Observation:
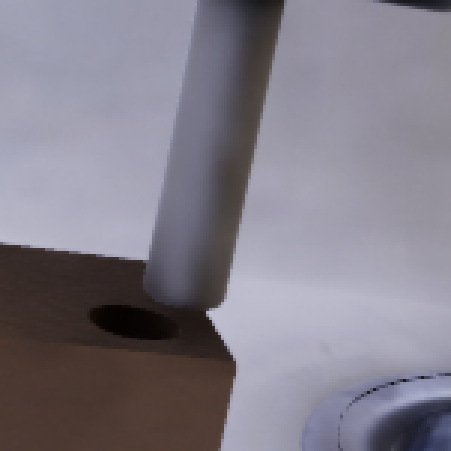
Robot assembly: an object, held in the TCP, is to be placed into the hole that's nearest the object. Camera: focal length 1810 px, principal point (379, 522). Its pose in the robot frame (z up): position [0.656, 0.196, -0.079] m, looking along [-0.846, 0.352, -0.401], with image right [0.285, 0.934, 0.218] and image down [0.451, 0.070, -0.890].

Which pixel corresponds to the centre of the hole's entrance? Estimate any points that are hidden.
(134, 322)
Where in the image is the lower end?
(182, 303)
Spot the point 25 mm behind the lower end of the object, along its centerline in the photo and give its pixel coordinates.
(233, 36)
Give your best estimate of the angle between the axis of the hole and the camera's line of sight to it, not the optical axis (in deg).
71 degrees
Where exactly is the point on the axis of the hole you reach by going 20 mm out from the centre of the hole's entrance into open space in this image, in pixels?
(171, 112)
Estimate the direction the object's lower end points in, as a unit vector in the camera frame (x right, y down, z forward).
[-0.22, 0.93, 0.30]
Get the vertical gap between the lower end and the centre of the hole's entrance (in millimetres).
2 mm
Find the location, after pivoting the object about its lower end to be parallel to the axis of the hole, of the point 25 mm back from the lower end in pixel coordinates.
(231, 39)
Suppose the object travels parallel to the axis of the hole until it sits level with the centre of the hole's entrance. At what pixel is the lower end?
(178, 324)
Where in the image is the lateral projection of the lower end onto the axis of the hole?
(138, 300)
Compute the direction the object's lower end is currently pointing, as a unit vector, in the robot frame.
[0.10, -0.03, -0.99]
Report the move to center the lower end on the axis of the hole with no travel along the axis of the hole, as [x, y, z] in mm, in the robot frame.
[0.7, -4.3, 0.0]
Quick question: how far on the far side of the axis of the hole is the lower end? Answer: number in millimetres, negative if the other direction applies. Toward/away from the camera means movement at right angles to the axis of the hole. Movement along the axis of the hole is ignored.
2
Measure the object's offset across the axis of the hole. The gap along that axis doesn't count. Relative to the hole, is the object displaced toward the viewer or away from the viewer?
Away from the viewer
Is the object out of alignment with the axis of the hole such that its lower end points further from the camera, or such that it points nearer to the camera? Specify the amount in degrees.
Nearer, 6 degrees
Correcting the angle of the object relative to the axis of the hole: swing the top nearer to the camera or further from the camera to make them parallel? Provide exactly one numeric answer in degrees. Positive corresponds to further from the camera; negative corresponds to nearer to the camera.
-6
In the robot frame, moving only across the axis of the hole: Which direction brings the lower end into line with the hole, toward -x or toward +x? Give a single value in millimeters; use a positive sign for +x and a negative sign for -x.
1
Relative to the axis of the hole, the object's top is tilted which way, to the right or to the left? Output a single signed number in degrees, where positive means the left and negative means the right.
0
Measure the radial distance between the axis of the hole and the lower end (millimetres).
4 mm
